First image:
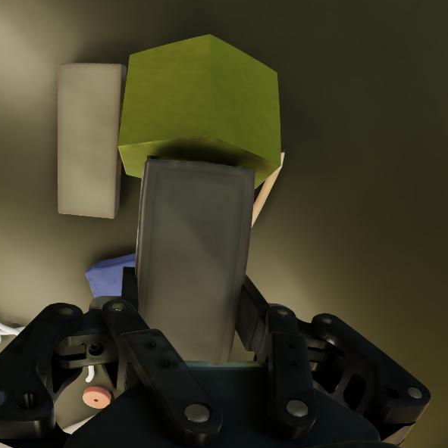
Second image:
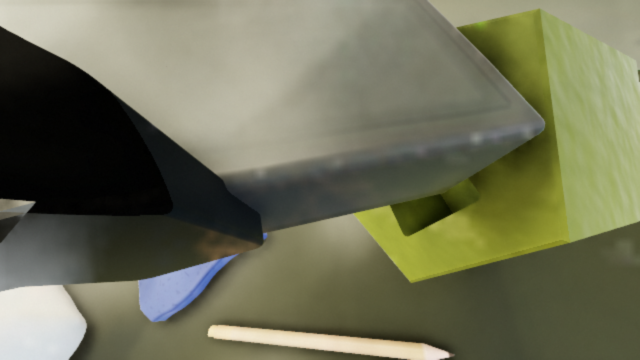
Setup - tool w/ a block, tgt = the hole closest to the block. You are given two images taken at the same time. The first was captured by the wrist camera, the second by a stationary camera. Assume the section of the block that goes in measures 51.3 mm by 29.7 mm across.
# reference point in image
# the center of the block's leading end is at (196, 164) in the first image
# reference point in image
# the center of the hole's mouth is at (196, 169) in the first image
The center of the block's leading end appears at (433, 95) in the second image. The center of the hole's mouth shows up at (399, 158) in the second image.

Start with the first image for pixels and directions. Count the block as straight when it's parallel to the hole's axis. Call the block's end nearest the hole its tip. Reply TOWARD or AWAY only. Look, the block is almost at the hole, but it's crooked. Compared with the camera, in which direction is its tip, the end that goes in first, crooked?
TOWARD
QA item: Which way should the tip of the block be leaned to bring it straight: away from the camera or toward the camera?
The tip should be leaned 14° away from the camera.
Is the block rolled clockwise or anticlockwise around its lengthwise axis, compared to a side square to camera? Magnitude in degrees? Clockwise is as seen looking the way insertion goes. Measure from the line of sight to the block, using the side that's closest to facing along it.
clockwise, 11°
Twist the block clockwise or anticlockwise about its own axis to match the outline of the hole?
anticlockwise
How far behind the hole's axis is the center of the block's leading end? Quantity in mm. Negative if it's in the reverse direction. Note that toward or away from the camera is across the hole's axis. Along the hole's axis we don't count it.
-25
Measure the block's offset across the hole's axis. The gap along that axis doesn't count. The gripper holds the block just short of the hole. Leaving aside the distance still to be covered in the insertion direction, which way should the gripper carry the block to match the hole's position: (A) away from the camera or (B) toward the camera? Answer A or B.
A
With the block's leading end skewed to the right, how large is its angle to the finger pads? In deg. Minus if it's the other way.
1
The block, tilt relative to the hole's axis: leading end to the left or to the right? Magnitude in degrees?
0°
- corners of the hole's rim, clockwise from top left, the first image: (146, 154), (250, 167), (236, 183), (148, 173)
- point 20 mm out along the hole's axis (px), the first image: (193, 205)
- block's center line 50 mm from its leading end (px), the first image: (187, 267)
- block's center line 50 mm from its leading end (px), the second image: (253, 115)
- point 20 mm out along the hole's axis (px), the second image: (355, 157)
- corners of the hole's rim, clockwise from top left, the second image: (394, 79), (482, 197), (405, 239), (358, 138)
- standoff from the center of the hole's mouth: 5 mm
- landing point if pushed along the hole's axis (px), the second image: (447, 97)
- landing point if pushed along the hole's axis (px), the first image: (197, 153)
